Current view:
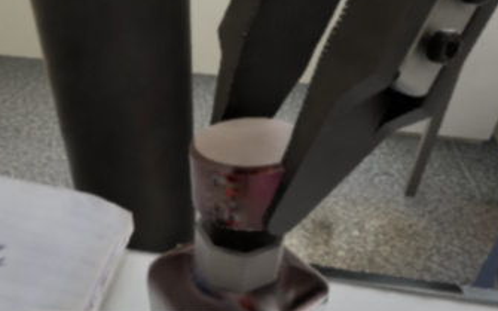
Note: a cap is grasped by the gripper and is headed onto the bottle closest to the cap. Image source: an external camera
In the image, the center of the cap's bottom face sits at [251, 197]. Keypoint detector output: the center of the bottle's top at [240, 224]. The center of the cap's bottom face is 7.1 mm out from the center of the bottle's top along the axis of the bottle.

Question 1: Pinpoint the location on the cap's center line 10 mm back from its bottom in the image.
[251, 159]

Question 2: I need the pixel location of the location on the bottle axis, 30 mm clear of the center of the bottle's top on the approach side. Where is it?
[247, 110]

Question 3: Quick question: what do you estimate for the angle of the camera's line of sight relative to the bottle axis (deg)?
49

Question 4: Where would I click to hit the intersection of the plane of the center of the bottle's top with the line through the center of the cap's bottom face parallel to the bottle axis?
[249, 220]

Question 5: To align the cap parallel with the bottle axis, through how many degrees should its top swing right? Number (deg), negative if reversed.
4

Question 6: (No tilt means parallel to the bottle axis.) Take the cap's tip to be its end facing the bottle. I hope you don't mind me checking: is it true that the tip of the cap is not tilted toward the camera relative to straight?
No

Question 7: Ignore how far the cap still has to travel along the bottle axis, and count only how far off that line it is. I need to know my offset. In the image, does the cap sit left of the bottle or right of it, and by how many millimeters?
Right of it, 2.0 mm

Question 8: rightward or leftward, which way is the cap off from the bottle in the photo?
rightward

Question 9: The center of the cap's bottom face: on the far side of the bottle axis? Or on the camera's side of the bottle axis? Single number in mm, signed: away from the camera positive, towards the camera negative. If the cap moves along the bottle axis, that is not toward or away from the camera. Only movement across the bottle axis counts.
1.6

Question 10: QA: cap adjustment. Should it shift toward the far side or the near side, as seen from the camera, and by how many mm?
Near side, 1.6 mm

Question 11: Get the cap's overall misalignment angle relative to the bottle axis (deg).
6
